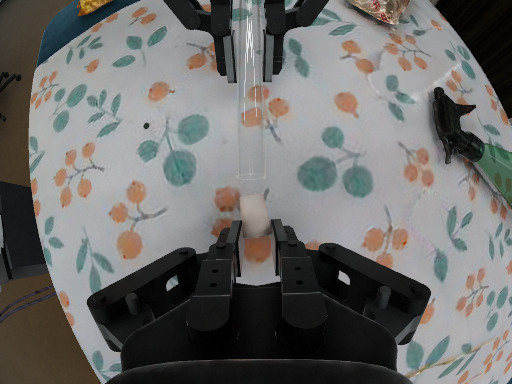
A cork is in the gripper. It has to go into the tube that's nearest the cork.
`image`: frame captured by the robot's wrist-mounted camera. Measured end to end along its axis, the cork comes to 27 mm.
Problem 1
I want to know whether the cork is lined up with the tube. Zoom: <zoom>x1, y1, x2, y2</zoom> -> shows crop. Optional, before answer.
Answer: <zoom>210, 150, 310, 250</zoom>
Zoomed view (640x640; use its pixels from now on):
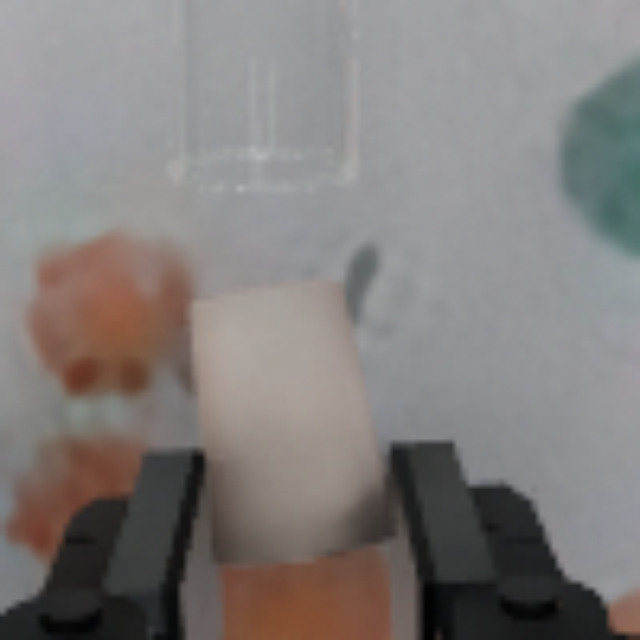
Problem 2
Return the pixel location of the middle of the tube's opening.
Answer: (264, 176)
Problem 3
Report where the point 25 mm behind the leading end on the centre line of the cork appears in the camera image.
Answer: (303, 530)
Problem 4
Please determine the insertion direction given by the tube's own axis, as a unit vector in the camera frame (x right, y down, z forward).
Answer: [-0.02, -0.99, 0.13]
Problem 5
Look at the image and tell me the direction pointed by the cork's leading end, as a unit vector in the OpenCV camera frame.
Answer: [-0.16, -0.98, 0.07]
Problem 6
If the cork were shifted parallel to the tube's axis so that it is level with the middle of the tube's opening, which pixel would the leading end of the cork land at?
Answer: (262, 178)
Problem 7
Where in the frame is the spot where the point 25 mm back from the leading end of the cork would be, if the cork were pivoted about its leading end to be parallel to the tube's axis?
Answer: (268, 534)
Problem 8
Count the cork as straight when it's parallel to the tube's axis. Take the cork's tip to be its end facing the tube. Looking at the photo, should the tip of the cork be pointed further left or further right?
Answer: It should be pointed further right.
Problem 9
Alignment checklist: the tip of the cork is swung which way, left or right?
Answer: left
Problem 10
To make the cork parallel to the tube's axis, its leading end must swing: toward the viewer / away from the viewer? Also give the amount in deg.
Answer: Away, 3 deg
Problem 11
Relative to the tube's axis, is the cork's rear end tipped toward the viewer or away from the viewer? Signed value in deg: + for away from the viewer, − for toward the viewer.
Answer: +3
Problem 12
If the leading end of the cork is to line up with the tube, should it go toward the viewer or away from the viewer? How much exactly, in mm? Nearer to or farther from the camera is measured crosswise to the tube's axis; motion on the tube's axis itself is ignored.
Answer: Unclear from this view: probably between 8 mm toward and 7 mm away. A closer look or another angle would help.
